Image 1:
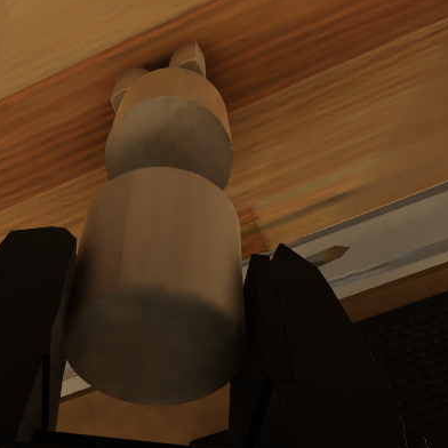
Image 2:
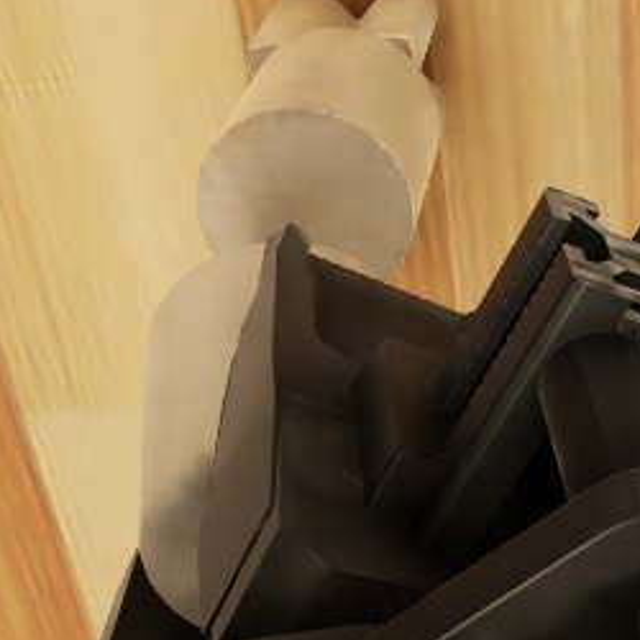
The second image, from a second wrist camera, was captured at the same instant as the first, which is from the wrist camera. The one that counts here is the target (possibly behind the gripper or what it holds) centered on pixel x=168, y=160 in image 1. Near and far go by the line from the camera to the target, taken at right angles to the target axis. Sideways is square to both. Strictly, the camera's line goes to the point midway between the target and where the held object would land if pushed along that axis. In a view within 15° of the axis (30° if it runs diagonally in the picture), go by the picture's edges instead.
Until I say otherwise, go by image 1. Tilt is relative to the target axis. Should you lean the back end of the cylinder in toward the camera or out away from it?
toward
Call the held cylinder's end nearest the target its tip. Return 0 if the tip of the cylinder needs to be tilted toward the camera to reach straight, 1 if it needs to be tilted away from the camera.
1
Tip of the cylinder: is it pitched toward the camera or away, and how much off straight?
Toward, 16°
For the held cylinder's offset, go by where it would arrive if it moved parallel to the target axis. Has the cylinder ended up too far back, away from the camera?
Yes
